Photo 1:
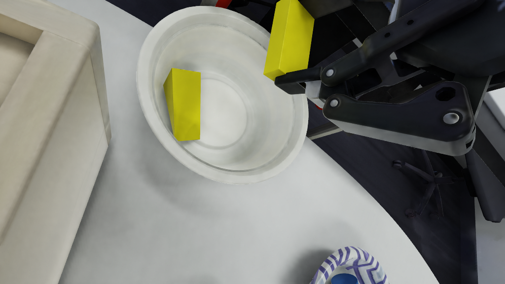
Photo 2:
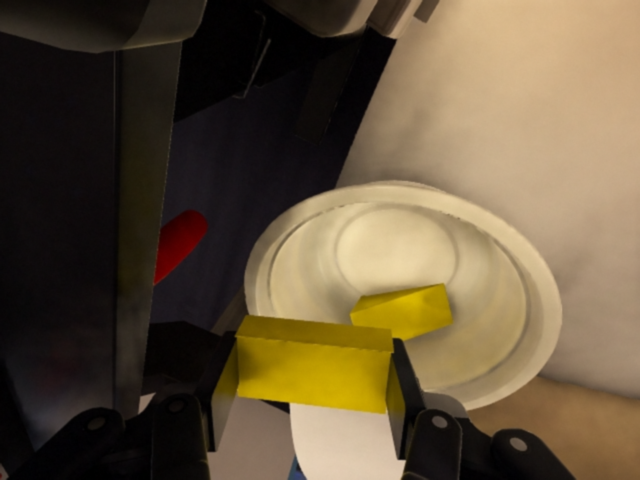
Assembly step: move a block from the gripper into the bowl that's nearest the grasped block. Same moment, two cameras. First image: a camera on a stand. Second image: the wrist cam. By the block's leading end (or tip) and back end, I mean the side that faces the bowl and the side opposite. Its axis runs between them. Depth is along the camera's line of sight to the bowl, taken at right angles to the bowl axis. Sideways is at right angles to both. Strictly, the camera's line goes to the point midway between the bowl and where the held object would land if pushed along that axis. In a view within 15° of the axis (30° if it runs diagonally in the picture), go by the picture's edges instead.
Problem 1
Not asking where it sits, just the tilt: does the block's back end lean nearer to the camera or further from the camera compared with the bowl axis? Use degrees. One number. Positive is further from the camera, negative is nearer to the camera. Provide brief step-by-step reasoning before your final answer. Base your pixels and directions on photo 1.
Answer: Leading end at [282, 48]
10 mm back along its center line: [293, 43]
If it were straight, that would be at [291, 40]
The difference has a component of 0.1 px further from the camera
At about 0.87 px/mm, that's 0.1 / 0.87 = 0.1 mm
Its back end leans asin(0.1 / 10) = 1° that way, so its leading end points nearer to the camera
So: +1
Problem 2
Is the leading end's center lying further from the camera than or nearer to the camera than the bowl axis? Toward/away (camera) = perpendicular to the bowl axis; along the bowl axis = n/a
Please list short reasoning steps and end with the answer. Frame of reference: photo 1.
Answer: Photo 1: leading end at [282, 48], bowl at [240, 90]
Photo 2: leading end at [316, 351], bowl at [384, 325]
Let g be the gap along the axis, d the offset away from photo 1's camera, and s the offset downward in photo 1
s ≈ -2.9 mm
In photo 1 it looks 45.7 mm out along the axis: 0.61 g + 0.79 d + 0.01 s = 45.7
In photo 2 it looks 15.5 mm out along the axis: 0.73 g - 0.39 d - 0.56 s = 15.5
Solving: g = 35.4 mm, d = 30.6 mm
So: further
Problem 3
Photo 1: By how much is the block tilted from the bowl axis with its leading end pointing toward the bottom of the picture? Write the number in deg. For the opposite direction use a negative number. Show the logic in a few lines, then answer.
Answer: Leading end at [282, 48]
10 mm back along its center line: [293, 43]
If it were straight, that would be at [291, 40]
The difference has a component of 3.7 px toward the bottom of the picture
At about 1.4 px/mm, that's 3.7 / 1.4 = 2.6 mm
Its back end leans asin(2.6 / 10) = 15° that way, so its leading end points toward the top of the picture
So: -15
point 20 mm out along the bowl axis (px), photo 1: [252, 80]
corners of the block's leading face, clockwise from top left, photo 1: [276, 2], [299, 26], [288, 91], [262, 74]
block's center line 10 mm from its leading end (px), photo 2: [313, 367]
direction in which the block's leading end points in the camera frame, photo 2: [0.11, -0.35, 0.93]
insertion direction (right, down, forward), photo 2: [0.25, -0.54, 0.80]
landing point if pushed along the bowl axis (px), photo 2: [334, 294]
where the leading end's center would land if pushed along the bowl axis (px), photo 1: [258, 70]
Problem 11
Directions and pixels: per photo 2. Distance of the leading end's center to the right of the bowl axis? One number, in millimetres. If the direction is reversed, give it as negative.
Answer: -27.9
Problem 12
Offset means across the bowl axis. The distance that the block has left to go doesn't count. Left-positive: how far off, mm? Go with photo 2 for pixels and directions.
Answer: 27.9 mm
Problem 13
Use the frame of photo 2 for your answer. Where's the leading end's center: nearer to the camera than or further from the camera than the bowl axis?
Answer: nearer
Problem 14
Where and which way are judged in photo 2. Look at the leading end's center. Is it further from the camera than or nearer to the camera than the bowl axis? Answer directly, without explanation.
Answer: nearer
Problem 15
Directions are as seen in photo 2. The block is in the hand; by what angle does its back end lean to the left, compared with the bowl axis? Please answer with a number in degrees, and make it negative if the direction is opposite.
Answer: -6
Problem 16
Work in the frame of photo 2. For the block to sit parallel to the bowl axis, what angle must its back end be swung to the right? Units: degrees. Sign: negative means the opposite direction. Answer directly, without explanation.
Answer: -6
